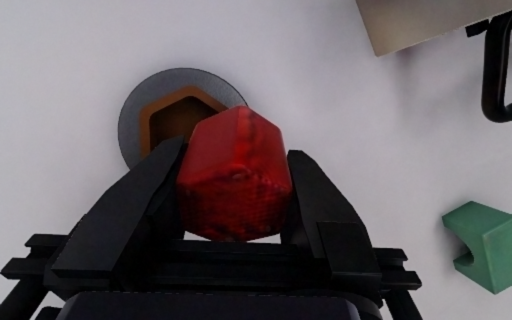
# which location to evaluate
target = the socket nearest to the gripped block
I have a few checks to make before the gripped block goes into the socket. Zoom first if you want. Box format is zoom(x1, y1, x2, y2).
zoom(130, 40, 380, 290)
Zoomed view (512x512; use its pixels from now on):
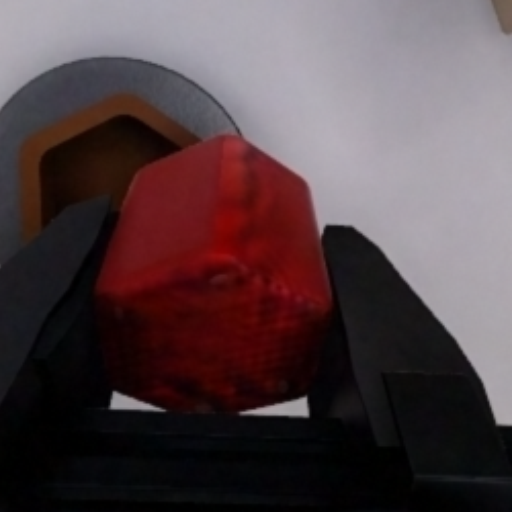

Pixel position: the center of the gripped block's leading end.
(222, 216)

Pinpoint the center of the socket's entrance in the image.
(123, 202)

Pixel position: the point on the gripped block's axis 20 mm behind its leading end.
(217, 271)

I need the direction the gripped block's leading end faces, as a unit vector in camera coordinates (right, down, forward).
[-0.01, -0.62, 0.79]

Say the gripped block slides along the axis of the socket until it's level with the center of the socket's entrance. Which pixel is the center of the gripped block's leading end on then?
(217, 207)

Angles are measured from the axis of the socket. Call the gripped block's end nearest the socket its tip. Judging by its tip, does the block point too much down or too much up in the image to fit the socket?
up

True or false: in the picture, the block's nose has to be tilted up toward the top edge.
False

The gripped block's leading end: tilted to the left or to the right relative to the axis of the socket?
Right
